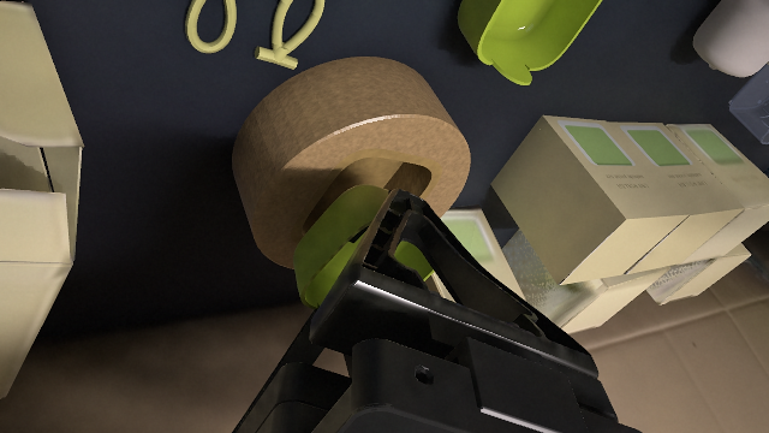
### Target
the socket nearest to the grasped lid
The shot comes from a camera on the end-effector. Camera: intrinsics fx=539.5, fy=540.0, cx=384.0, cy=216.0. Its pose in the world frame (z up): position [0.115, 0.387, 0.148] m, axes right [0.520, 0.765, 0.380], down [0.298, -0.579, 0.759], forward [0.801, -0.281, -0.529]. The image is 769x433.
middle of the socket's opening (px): (367, 204)
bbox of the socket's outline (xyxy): [302, 157, 430, 243]
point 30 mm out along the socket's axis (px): (398, 267)
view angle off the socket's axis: 56 deg
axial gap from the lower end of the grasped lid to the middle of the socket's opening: 13.0 mm

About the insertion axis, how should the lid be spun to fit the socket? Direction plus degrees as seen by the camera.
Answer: CCW 10°

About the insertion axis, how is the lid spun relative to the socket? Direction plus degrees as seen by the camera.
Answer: CW 10°

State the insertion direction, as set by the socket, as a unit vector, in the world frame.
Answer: [0.00, 0.00, -1.00]

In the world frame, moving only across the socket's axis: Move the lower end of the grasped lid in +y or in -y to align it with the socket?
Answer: +y

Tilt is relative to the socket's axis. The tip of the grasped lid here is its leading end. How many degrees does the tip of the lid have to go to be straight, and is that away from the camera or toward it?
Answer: 10°, toward the camera

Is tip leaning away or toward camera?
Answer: away

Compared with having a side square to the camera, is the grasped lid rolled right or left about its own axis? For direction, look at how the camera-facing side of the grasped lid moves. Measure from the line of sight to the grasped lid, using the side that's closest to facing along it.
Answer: left

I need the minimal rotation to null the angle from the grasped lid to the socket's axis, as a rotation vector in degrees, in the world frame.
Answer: [3, 9, 0]

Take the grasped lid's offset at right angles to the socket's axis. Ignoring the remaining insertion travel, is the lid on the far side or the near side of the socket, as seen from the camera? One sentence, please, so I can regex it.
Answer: It is on the near side.

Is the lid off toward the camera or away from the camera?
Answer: toward the camera

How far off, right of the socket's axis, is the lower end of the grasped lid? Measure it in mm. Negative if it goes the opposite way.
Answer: -7.4

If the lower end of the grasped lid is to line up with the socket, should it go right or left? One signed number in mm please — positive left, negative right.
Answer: -7.4
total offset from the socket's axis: 10.1 mm
